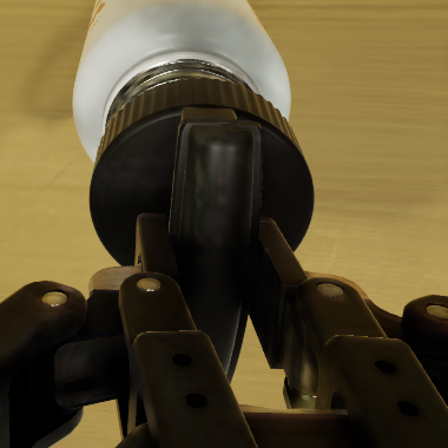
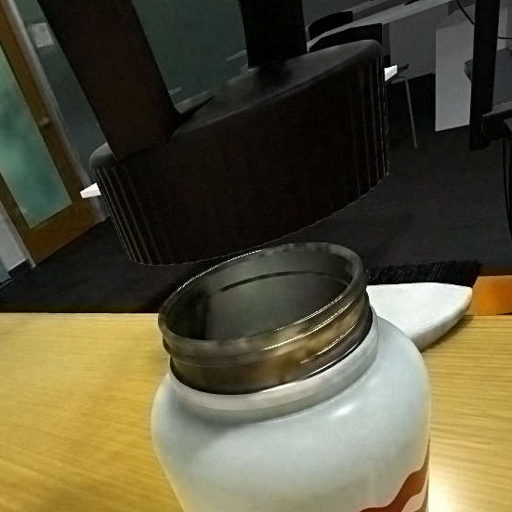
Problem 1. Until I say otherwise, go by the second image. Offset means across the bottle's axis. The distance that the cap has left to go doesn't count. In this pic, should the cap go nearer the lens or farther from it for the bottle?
Nearer
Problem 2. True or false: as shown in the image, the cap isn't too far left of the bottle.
True
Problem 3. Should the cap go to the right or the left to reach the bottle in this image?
The left
